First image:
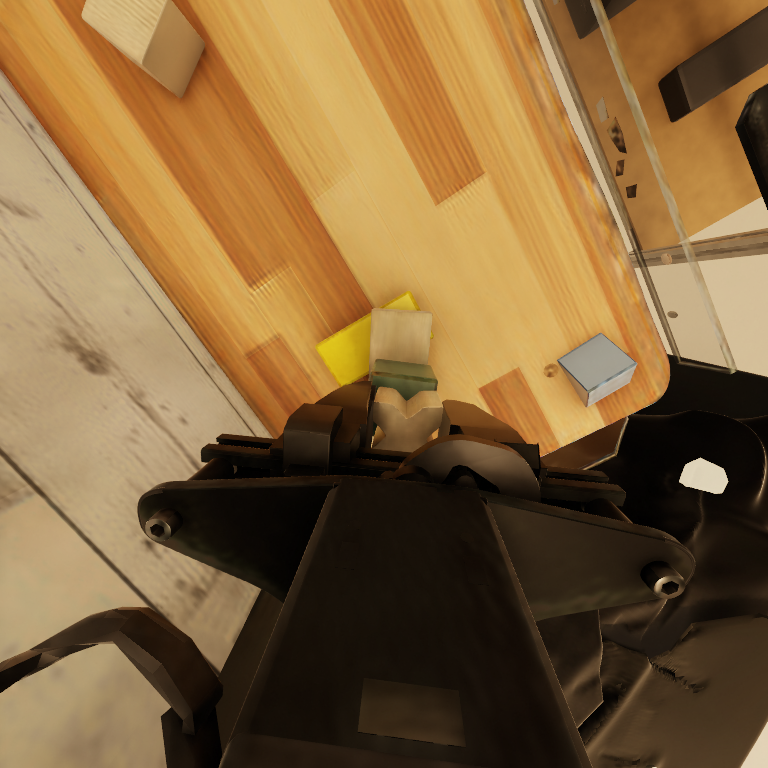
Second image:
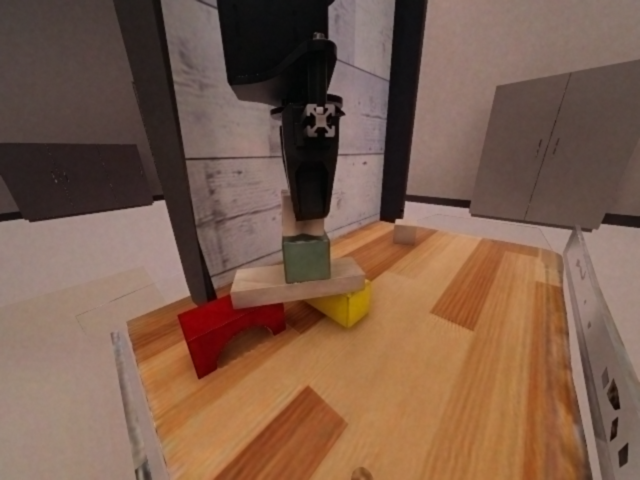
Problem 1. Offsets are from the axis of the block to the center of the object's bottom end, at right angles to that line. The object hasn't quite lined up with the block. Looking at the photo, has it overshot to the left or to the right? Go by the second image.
It has overshot to the left.
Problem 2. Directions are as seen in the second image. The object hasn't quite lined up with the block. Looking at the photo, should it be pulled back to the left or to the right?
It should be pulled back to the right.
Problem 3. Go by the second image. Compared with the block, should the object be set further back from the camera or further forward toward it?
Further back
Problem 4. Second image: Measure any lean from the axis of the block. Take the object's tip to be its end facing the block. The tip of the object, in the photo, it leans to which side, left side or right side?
left
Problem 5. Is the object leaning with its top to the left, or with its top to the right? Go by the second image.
Top to the right
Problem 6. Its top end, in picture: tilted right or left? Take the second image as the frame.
right
